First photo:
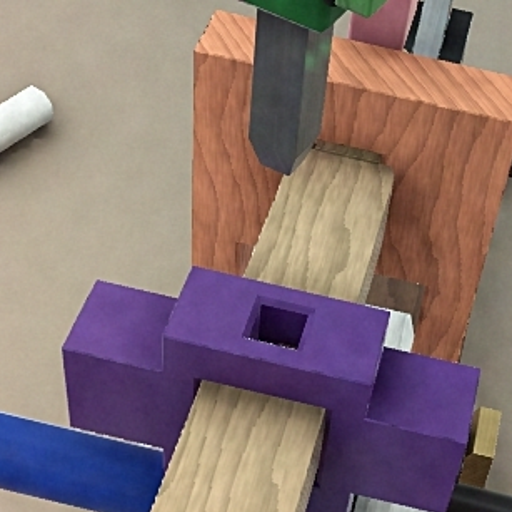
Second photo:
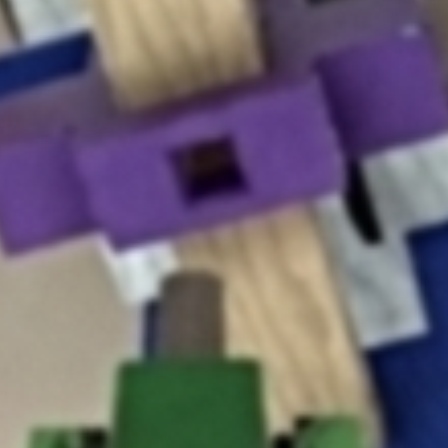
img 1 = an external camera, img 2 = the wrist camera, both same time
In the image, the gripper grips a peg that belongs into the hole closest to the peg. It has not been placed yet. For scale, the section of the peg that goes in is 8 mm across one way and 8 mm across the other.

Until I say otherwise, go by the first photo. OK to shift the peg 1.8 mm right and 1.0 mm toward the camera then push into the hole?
Not yet. Twist the peg 16° counterclockwise, as seen from its back end. Then make that move, and push it straight in.
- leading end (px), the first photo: (282, 162)
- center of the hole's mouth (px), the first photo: (279, 322)
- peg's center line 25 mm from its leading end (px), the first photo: (296, 13)
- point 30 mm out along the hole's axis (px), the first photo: (292, 185)
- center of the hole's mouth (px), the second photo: (209, 171)
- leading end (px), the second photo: (192, 286)
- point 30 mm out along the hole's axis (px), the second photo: (209, 273)
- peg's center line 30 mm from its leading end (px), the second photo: (191, 423)
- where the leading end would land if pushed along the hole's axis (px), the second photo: (195, 170)
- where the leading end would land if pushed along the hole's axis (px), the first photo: (268, 317)
